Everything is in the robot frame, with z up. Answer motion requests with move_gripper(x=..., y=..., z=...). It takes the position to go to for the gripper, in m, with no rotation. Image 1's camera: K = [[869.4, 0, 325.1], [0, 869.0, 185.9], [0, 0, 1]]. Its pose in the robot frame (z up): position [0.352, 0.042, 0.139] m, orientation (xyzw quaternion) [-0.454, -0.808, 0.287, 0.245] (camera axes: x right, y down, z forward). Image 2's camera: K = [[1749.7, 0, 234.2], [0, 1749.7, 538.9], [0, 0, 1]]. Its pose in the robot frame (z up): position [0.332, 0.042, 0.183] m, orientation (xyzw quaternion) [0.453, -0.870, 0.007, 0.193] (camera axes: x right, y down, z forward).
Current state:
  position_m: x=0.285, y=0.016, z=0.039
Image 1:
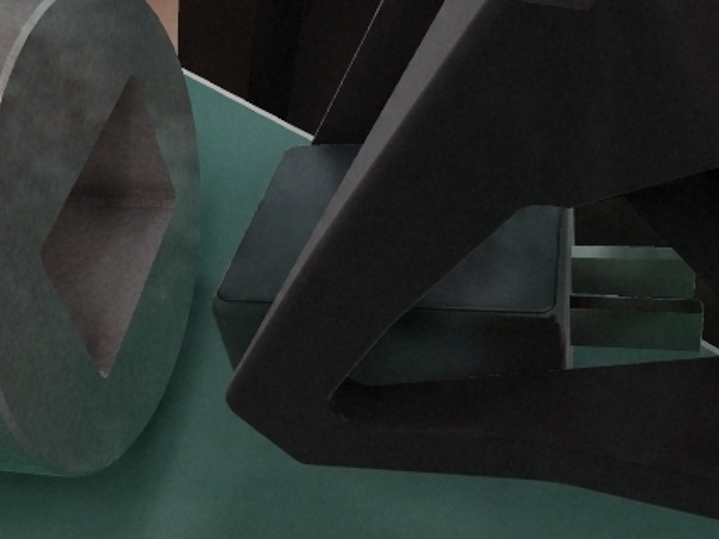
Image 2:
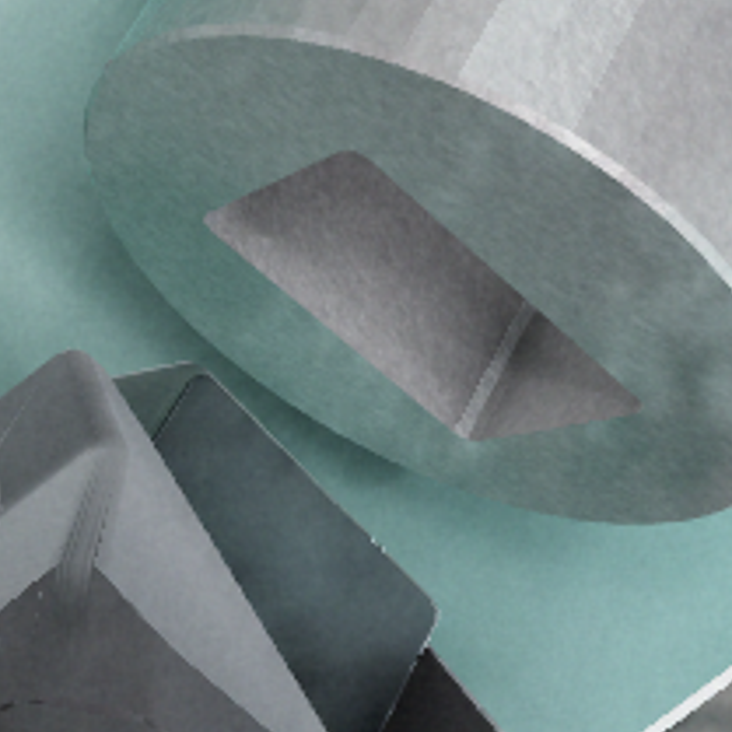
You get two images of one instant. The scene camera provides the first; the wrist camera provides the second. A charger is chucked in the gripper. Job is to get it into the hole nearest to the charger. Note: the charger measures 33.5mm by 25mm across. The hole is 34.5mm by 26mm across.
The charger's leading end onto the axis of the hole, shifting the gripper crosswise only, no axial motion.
move_gripper(x=0.284, y=0.013, z=0.048)
